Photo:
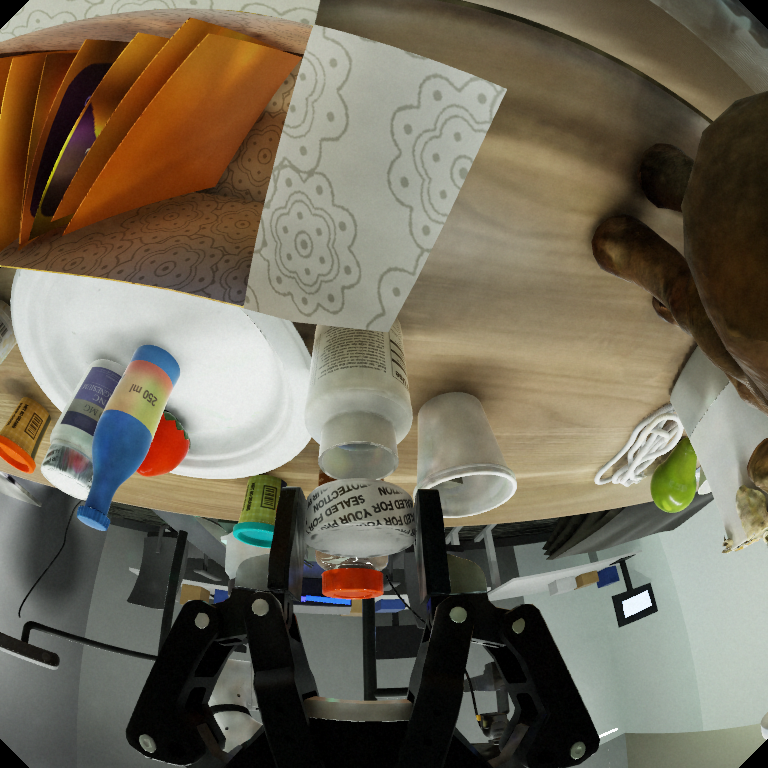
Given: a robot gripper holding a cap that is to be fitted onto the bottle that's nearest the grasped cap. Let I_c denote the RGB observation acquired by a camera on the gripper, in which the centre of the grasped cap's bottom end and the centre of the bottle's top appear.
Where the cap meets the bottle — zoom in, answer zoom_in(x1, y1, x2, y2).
zoom_in(300, 440, 470, 610)
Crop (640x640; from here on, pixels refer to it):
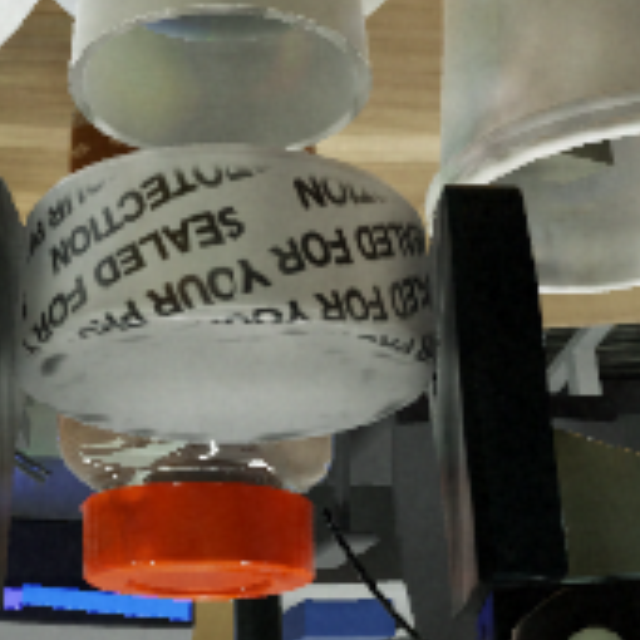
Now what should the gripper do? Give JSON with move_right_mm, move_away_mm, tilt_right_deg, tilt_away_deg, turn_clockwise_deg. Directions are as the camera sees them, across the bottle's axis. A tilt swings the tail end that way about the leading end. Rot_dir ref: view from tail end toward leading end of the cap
{"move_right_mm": -0.3, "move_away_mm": -2.2, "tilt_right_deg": 1, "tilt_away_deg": 1, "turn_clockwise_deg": 0}
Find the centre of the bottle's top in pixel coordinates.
[220, 91]
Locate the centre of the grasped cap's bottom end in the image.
[225, 230]
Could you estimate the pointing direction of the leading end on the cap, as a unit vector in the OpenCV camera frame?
[-0.04, -0.72, 0.70]
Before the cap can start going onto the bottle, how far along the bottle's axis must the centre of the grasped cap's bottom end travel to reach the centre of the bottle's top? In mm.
15 mm
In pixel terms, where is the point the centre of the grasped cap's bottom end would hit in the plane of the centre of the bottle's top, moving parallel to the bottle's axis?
[223, 102]
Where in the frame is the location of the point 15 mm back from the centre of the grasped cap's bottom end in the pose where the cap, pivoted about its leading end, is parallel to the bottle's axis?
[227, 373]
